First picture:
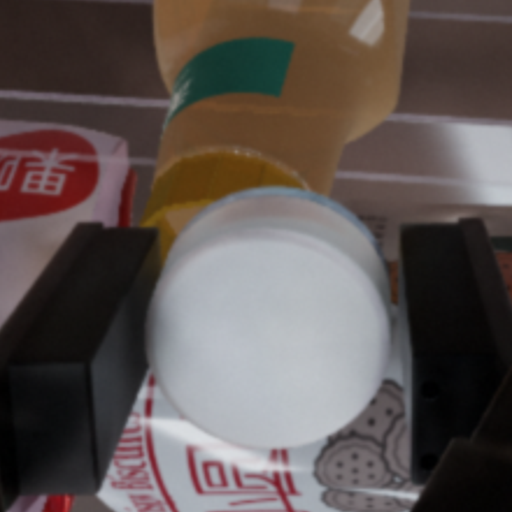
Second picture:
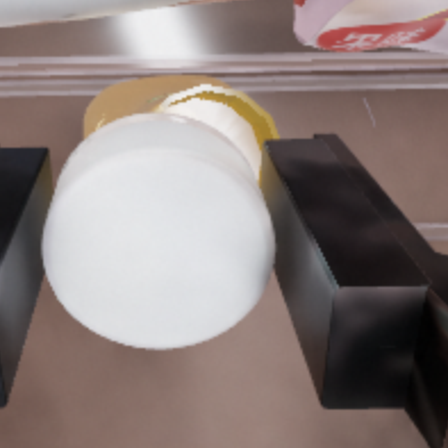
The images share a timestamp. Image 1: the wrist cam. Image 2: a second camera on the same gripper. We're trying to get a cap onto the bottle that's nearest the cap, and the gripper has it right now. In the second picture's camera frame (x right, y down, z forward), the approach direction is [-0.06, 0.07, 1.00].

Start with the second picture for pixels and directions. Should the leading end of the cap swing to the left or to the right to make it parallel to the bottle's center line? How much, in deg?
5° left
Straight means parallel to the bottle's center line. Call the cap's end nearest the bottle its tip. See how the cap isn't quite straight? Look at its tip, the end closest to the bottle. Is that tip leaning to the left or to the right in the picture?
Right
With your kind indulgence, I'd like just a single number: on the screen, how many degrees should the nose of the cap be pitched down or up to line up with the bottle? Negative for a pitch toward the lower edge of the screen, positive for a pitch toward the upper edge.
-24°
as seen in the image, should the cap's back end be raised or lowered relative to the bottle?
it should be raised.
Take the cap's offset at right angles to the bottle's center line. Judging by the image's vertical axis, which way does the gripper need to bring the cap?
Up
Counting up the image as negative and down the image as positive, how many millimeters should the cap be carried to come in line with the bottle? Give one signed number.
-9.6 mm
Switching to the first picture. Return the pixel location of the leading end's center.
(276, 291)
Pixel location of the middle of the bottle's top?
(220, 260)
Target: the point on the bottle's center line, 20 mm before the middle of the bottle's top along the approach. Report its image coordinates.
(195, 351)
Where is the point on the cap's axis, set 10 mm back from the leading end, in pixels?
(271, 321)
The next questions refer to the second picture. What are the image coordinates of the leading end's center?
(156, 208)
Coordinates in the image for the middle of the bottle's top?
(210, 159)
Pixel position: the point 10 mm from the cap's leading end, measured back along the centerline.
(157, 236)
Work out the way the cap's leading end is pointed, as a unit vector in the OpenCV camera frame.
[0.03, -0.35, 0.94]
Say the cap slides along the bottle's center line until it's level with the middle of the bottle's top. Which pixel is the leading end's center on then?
(150, 203)
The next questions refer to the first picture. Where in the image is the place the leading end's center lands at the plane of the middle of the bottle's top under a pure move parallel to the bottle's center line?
(289, 232)
